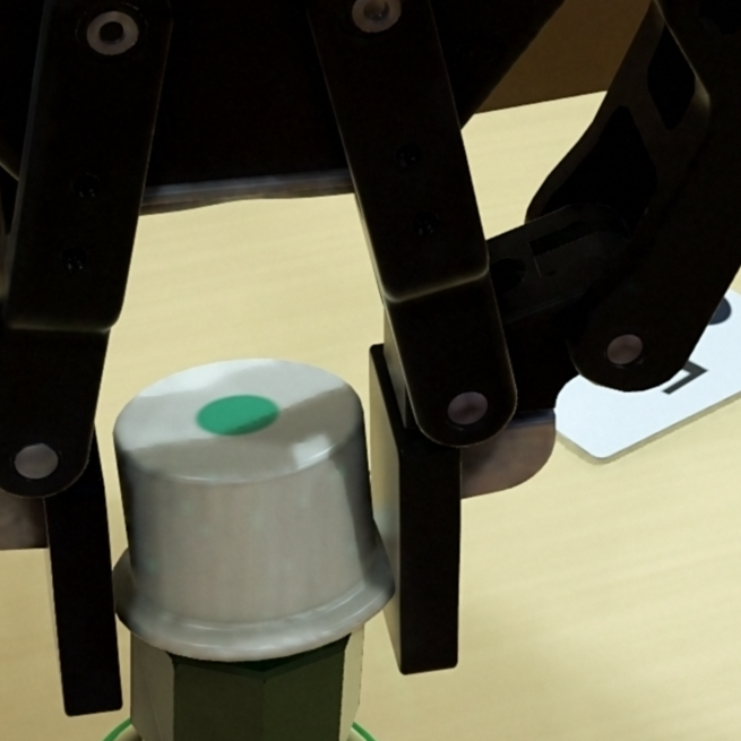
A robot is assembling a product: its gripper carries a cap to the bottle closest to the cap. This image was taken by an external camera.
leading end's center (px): [256, 582]
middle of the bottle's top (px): [250, 599]
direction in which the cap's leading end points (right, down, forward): [0.07, 0.87, 0.49]
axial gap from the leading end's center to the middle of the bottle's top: 4.6 mm
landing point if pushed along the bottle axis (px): [255, 610]
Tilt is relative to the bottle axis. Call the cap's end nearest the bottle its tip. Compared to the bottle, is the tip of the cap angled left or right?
Right.
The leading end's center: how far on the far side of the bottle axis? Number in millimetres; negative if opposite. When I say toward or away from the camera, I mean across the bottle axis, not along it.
-2.1
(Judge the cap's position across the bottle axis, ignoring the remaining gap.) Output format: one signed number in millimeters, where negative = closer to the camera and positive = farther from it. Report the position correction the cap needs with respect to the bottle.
2.1
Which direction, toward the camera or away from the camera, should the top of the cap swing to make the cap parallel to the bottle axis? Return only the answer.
toward
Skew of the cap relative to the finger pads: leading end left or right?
right
